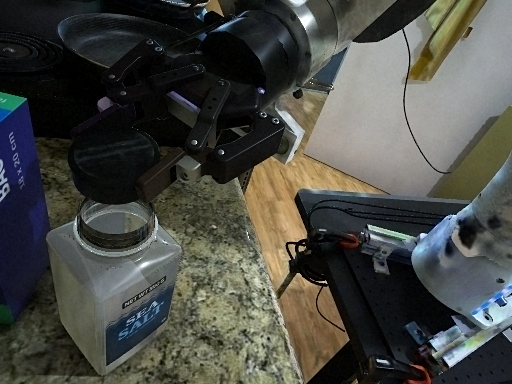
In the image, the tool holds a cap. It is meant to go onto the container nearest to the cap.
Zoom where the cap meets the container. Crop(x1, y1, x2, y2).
crop(10, 120, 180, 290)
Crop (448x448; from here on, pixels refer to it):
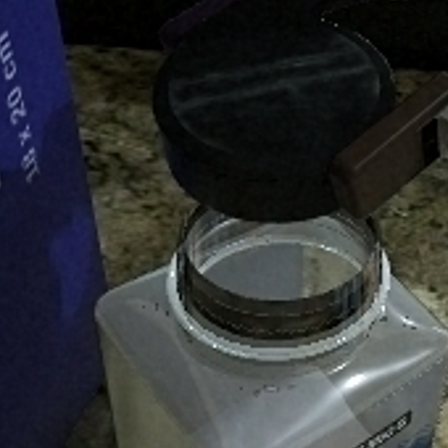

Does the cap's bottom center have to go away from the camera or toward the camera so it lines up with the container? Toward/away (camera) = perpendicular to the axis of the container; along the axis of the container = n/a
toward

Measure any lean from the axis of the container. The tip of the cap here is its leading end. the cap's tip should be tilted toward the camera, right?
yes

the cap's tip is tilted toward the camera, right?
no

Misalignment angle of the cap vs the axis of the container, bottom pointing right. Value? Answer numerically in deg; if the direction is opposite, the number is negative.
6

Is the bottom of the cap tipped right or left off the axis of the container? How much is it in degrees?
right, 6°
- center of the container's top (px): [284, 232]
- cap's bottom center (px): [285, 140]
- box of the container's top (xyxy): [178, 170, 382, 305]
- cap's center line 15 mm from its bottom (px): [279, 98]
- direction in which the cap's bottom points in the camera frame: [-0.21, 0.63, 0.75]

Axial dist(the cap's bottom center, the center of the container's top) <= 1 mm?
no
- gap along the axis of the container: 19.6 mm
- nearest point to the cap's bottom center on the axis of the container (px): [285, 176]
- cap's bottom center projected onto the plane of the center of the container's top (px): [285, 195]
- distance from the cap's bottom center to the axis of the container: 13.9 mm
